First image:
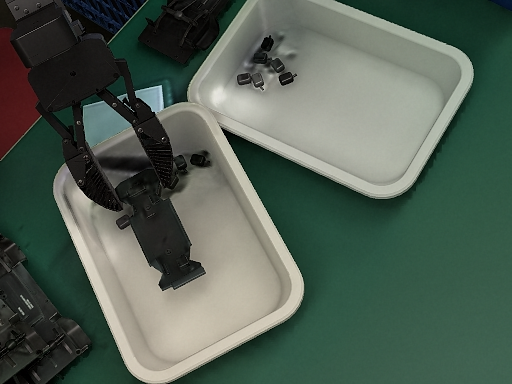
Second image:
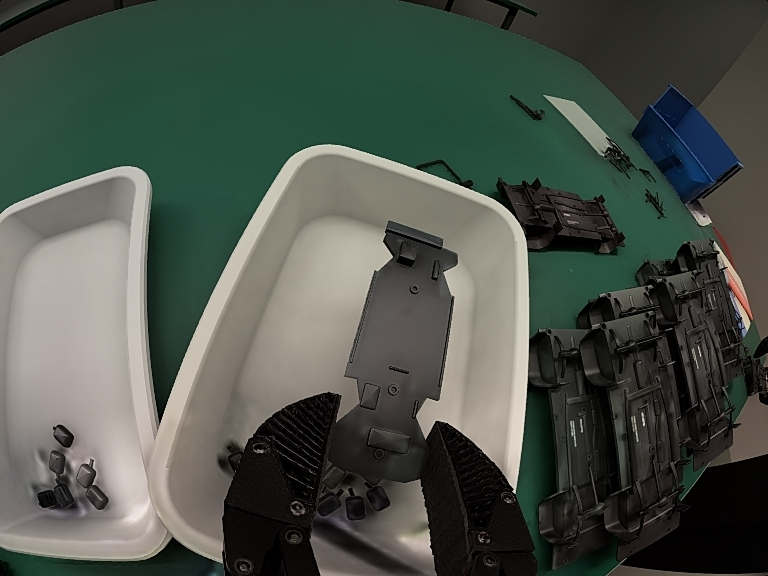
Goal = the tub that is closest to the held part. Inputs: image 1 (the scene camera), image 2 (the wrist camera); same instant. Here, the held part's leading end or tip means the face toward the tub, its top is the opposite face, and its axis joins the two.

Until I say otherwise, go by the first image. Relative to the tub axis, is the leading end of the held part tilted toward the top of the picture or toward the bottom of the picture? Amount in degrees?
0°
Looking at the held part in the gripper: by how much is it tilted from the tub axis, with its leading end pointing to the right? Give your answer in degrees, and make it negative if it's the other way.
0
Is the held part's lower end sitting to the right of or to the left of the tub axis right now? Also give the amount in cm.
left, 1.01 cm
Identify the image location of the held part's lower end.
(158, 229)
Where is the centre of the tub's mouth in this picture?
(171, 232)
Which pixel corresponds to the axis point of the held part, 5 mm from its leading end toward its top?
(157, 227)
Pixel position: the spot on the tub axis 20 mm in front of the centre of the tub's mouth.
(165, 224)
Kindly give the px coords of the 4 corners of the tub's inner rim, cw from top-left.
(54, 174), (194, 101), (302, 297), (144, 381)
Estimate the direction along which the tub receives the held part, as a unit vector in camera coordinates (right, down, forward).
[0.19, 0.42, 0.89]
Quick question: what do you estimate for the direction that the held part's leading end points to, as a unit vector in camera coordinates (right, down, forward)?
[0.19, 0.43, 0.88]
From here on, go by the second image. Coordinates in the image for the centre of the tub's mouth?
(382, 334)
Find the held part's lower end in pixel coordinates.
(402, 341)
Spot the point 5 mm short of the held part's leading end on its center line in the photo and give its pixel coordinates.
(405, 338)
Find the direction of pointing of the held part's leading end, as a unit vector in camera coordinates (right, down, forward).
[-0.23, 0.44, 0.87]
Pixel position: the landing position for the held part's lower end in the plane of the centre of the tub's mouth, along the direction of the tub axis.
(397, 346)
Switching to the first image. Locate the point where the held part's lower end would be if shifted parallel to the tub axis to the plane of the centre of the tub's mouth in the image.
(161, 232)
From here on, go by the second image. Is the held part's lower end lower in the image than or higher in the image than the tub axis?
lower
